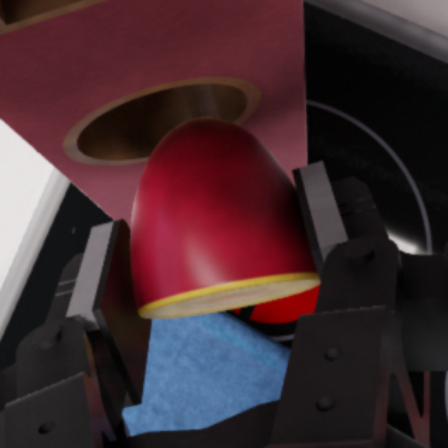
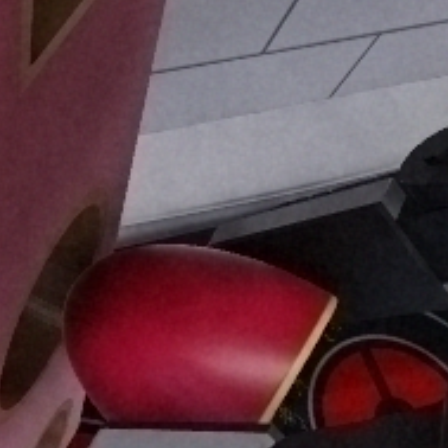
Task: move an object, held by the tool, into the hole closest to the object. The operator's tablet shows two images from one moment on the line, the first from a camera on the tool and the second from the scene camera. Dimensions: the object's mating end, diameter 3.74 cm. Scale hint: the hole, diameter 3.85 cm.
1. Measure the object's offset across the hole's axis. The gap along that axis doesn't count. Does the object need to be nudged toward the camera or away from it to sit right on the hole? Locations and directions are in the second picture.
Toward it
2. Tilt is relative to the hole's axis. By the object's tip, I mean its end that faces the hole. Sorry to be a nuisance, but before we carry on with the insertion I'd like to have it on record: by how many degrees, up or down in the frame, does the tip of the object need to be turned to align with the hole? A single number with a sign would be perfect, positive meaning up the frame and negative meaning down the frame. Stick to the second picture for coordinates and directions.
-5°
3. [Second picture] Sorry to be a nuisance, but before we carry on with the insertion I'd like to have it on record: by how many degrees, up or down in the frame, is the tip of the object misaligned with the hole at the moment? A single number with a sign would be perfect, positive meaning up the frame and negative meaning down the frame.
+5°
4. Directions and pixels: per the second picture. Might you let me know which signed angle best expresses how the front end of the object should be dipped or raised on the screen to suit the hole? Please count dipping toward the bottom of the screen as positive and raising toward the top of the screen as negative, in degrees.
+5°
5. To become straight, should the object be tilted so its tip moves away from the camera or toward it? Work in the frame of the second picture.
It should be tilted so its tip moves toward the camera.
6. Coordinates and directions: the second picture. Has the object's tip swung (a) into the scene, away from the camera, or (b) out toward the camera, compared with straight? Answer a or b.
a
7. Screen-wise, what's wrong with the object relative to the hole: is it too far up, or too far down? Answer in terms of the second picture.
It's too far up on the screen.
